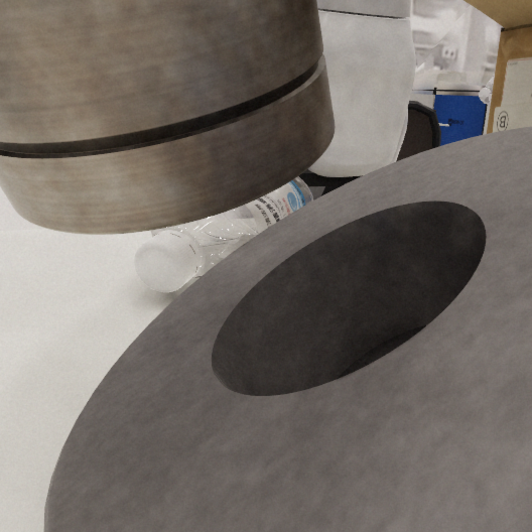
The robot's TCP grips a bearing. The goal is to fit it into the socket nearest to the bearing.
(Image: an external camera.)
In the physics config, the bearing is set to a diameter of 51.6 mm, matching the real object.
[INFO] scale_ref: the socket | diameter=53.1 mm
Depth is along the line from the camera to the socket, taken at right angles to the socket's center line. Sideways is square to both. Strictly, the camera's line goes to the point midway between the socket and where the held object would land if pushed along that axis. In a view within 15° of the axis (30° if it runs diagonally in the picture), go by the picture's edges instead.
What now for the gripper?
Tilt the bearing's back end 15 degrees to the left and 16 degrees away from the viewer, pivoting on its leading end. Shift the bearing 10.9 mm to the right and 10.4 mm toward the viewer. Then push it straight in.
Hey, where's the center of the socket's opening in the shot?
(341, 282)
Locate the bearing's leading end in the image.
(182, 150)
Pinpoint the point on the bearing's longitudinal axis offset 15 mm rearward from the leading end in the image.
(148, 54)
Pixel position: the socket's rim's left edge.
(211, 363)
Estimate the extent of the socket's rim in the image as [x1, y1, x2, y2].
[211, 201, 486, 396]
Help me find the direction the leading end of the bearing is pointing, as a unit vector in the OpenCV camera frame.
[0.11, 0.77, 0.63]
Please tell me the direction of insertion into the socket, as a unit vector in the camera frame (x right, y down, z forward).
[0.44, 0.78, 0.45]
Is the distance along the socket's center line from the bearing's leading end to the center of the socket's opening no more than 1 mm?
no
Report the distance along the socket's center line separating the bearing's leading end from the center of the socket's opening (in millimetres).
31.2
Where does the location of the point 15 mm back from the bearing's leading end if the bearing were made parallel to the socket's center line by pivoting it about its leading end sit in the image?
(123, 62)
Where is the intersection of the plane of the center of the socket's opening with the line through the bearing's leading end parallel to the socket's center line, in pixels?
(278, 294)
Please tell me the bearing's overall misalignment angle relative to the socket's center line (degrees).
22
